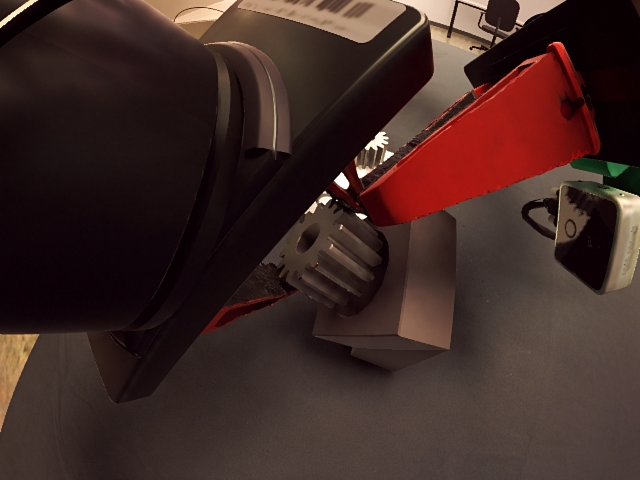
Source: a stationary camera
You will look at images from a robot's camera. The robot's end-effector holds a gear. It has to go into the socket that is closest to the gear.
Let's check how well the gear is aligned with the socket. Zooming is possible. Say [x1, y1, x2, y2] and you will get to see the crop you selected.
[250, 190, 430, 370]
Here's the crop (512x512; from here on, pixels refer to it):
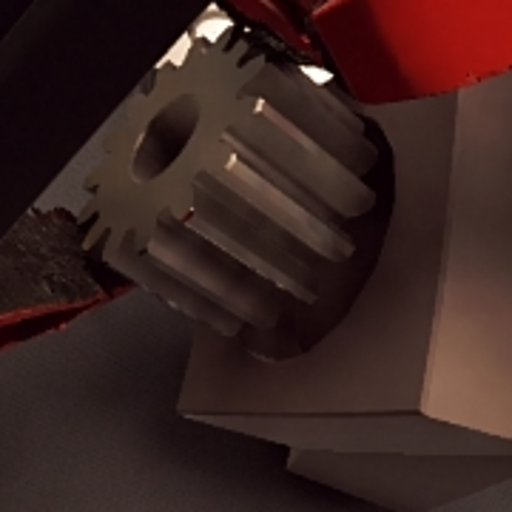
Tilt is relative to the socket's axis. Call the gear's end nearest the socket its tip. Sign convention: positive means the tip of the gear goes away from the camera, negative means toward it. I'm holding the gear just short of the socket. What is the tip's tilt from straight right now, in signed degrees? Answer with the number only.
6.8
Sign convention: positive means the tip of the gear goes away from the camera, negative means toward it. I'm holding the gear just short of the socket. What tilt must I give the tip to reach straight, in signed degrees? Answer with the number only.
-6.8
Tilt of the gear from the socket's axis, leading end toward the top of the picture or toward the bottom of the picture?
Down
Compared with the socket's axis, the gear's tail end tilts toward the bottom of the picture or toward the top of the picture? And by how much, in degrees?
Up, 9.9°
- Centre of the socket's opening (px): [304, 233]
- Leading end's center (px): [277, 219]
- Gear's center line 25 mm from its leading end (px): [164, 138]
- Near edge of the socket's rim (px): [376, 264]
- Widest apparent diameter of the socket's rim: 266 px
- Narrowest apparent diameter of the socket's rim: 137 px
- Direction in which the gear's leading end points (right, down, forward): [0.72, 0.53, 0.45]
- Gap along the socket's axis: 6.0 mm
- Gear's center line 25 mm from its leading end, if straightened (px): [144, 160]
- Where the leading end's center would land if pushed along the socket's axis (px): [306, 231]
